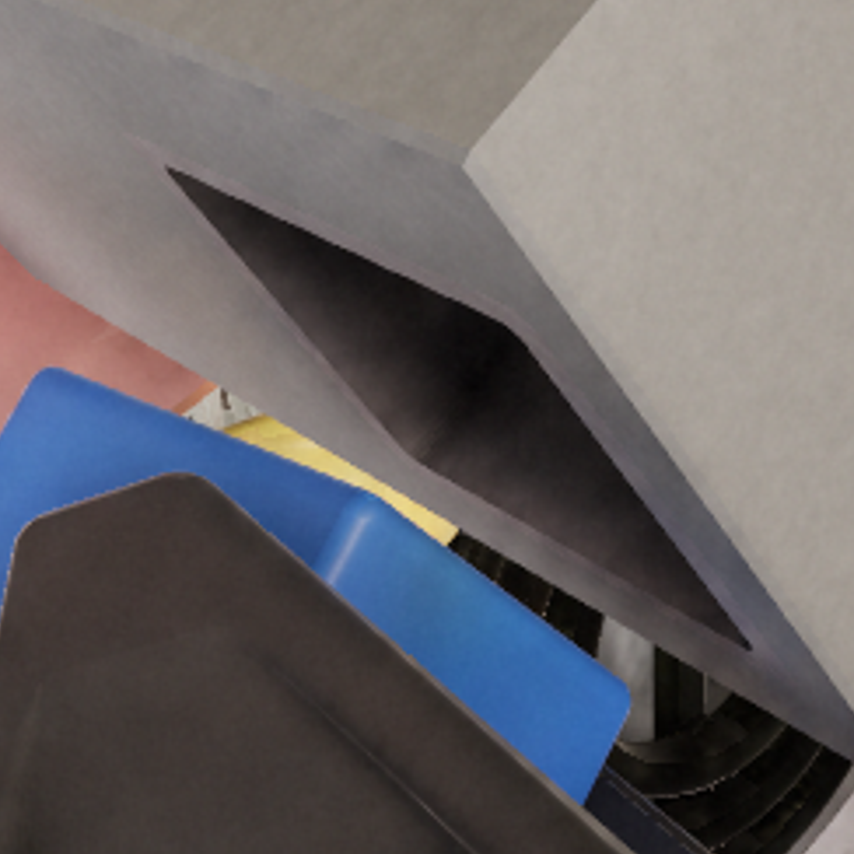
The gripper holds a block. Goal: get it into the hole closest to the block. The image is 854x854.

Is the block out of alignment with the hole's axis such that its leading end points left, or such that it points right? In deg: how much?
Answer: 11° left

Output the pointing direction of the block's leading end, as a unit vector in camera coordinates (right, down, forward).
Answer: [0.48, -0.85, 0.19]

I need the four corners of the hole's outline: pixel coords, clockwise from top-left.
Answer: (157,160), (512,326), (759,657), (409,458)

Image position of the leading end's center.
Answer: (339,521)

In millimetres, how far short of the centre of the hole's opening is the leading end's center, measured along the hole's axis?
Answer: 9 mm

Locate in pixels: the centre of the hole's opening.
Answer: (452,403)

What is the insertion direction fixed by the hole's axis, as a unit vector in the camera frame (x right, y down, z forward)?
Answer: [0.64, -0.74, 0.18]

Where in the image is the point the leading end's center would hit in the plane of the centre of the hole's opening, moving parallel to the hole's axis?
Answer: (437,402)

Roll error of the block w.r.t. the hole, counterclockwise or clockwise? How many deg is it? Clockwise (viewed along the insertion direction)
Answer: 2° clockwise

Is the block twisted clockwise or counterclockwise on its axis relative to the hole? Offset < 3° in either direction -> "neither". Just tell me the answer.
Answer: neither
